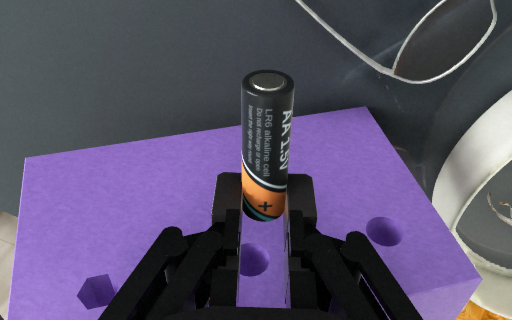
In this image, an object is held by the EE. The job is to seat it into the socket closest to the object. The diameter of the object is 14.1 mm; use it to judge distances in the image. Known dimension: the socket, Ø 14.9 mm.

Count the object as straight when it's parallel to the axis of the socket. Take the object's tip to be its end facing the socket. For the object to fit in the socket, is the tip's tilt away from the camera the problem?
No
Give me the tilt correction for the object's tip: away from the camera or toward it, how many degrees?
Away from the camera, 5°
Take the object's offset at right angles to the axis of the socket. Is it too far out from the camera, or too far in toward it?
Too far in toward the camera, 3.0 mm.
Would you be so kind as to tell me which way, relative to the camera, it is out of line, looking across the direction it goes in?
Toward the camera
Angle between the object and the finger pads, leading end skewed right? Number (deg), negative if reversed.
0
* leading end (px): (263, 209)
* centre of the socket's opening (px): (250, 259)
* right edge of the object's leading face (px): (283, 210)
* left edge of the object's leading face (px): (243, 209)
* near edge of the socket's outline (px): (249, 276)
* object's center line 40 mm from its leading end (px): (267, 107)
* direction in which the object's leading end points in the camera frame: [-0.02, 0.77, 0.64]
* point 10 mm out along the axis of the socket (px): (250, 244)
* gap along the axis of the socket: 33.7 mm
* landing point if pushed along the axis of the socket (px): (260, 266)
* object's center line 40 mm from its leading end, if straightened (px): (268, 115)
